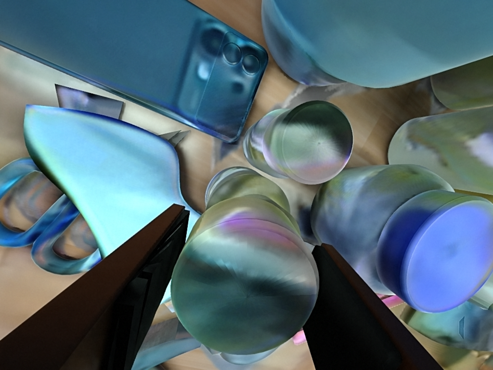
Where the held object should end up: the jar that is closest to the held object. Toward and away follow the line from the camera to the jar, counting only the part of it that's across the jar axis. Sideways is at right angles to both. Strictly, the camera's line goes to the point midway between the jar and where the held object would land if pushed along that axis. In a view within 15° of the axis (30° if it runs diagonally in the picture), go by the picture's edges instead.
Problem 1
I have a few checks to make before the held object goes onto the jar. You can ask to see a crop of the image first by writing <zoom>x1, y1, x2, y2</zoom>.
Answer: <zoom>150, 130, 360, 340</zoom>
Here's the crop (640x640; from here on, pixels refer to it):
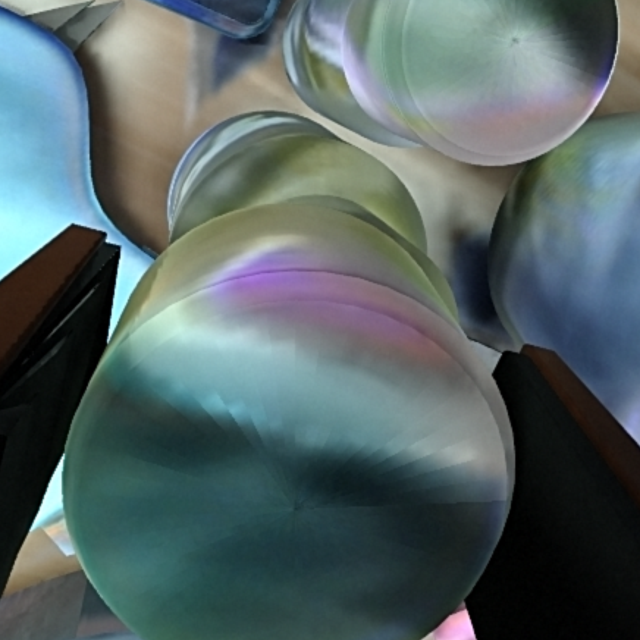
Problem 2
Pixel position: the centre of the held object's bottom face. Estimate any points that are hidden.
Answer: x=283, y=372
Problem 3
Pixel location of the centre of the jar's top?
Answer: x=347, y=344
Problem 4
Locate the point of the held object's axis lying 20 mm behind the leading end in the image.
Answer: x=290, y=486
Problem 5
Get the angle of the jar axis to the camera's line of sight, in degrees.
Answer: 34 deg
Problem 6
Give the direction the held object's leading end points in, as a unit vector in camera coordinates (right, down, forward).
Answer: [-0.05, -0.21, 0.98]
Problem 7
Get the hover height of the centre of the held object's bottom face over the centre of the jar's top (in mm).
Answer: 7 mm
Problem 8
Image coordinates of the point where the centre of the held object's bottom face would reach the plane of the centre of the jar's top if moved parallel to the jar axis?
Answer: x=275, y=345
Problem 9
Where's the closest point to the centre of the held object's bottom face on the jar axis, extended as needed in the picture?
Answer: x=362, y=370
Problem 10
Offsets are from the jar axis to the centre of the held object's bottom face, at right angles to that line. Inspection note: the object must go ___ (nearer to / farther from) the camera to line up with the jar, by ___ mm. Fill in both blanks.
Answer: Farther from, 5 mm
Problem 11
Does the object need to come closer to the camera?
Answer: No.
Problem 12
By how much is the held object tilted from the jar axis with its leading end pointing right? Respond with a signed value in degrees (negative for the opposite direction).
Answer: 8
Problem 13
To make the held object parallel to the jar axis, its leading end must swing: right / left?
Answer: Left
